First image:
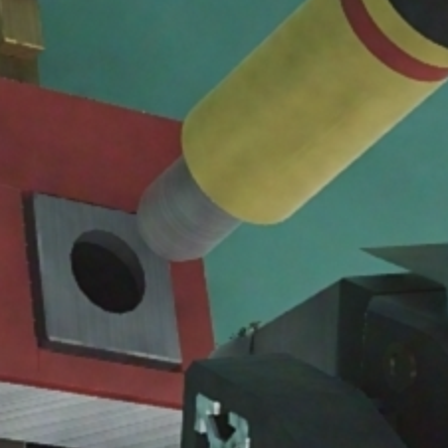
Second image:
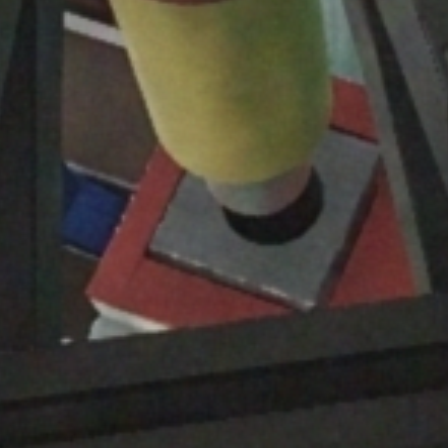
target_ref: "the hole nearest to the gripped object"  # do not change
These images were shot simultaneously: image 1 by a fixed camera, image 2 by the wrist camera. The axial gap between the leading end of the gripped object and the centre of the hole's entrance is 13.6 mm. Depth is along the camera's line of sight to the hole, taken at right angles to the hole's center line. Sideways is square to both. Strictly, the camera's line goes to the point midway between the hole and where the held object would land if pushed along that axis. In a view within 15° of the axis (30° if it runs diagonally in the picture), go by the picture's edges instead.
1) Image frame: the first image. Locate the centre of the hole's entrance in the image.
[108, 271]

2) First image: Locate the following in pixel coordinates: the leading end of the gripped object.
[167, 229]

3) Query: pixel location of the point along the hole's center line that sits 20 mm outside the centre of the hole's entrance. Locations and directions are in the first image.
[181, 218]

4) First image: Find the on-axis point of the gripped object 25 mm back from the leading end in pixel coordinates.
[255, 148]

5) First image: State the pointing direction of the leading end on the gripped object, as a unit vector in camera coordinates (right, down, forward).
[-0.56, 0.50, 0.66]

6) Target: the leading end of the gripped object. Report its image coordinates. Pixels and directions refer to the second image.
[259, 176]

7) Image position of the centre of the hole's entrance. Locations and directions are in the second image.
[273, 198]

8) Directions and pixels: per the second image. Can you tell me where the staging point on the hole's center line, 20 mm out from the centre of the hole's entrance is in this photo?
[246, 137]

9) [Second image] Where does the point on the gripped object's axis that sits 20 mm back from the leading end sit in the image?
[243, 107]

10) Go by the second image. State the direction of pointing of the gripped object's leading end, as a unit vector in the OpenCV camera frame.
[0.05, 0.44, 0.90]

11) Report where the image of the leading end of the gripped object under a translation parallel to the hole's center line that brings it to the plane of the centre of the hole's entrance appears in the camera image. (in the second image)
[277, 215]

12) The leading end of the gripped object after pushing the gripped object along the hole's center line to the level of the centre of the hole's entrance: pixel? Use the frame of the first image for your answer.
[118, 264]

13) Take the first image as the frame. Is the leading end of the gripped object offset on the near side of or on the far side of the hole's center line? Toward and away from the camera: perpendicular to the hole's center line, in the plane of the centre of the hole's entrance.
Far side

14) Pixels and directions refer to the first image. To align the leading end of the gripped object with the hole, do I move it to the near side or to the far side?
Near side

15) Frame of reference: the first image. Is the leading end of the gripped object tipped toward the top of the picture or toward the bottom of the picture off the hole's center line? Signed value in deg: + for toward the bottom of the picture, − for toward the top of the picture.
+4.6

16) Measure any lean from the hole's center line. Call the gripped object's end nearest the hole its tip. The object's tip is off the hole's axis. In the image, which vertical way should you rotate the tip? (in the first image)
Up
